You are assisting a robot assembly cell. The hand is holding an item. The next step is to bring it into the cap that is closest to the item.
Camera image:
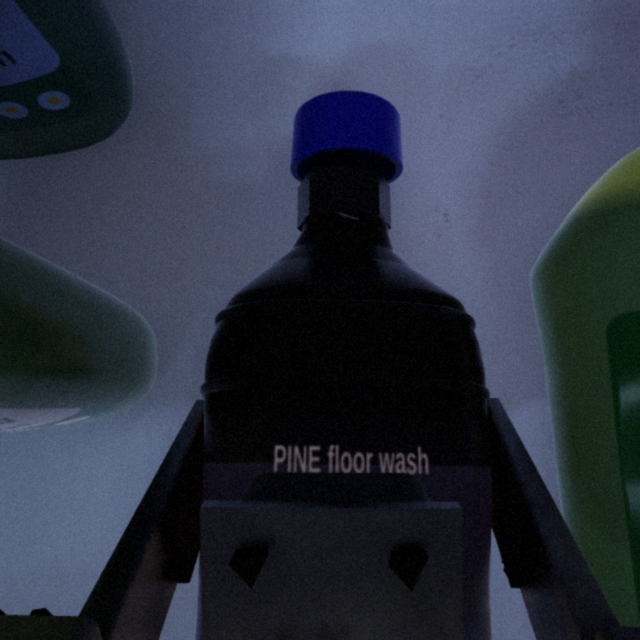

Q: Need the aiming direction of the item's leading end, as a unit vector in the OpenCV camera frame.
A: [0.01, -0.96, 0.27]
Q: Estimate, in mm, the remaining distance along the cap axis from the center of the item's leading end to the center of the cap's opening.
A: 2.4 mm
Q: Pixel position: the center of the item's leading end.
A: (343, 186)
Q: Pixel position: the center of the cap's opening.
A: (346, 171)
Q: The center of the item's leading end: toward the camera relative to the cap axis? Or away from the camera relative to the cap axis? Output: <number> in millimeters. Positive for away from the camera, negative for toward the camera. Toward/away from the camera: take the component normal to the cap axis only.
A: 5.4
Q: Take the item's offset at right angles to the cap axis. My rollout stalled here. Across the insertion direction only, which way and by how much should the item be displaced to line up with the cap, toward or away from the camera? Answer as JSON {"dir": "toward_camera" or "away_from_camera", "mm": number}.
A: {"dir": "toward_camera", "mm": 5.4}
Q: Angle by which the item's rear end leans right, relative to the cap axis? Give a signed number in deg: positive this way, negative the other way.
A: 0.4
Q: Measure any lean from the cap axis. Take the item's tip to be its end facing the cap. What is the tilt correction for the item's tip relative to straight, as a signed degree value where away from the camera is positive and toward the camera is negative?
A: -7.5°
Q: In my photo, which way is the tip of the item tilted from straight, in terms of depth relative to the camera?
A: Away from the camera
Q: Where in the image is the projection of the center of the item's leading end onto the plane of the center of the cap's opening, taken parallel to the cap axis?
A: (343, 179)
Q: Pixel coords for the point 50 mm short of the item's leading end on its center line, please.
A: (343, 350)
